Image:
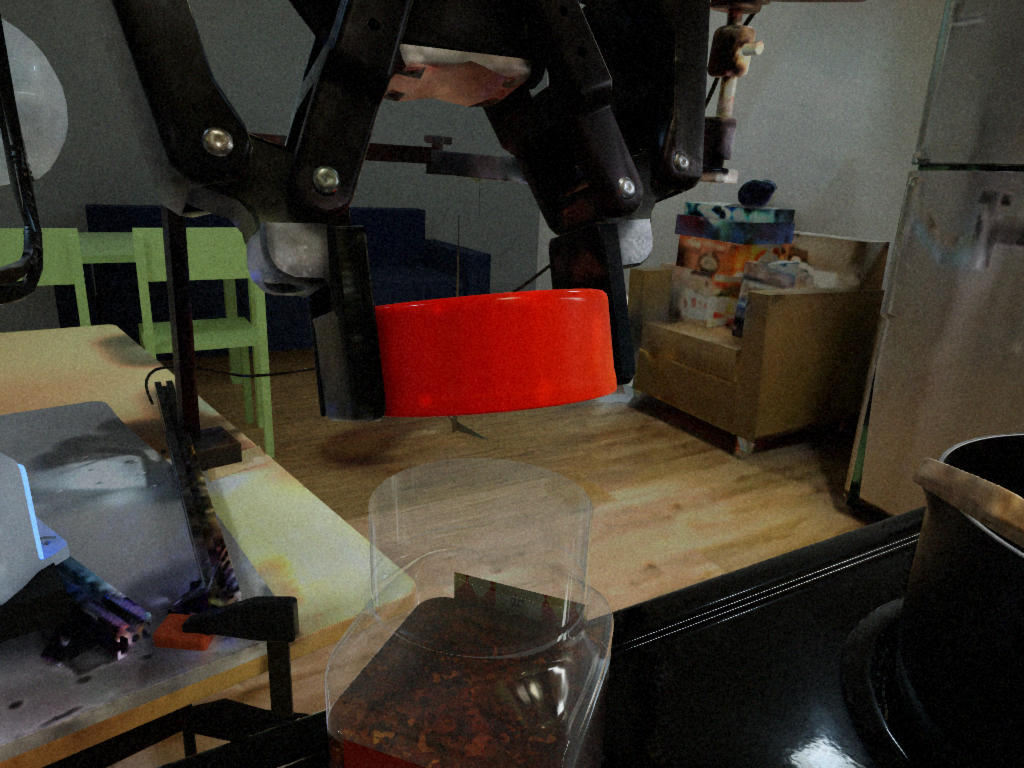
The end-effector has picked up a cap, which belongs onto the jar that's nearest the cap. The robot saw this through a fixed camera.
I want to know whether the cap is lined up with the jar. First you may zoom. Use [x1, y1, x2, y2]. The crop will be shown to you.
[250, 270, 630, 650]
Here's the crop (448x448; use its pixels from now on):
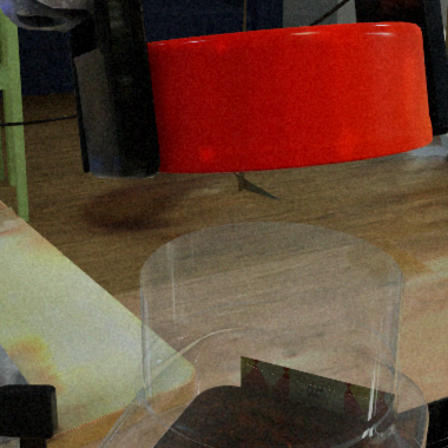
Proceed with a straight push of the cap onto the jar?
No. Tilt the cap's tail end 7° right and 12° closer to the camera, pivoting on its lower end. Shift the cap 1.2 mm left and 4.7 mm closer to the camera. Then push it straight on.
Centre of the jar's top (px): (274, 272)
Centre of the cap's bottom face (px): (285, 155)
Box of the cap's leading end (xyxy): [134, 136, 433, 179]
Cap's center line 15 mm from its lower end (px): (278, 75)
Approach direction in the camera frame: [-0.04, 0.95, 0.30]
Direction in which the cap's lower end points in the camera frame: [0.09, 0.99, 0.09]
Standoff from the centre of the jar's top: 22.0 mm
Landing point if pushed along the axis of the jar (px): (281, 261)
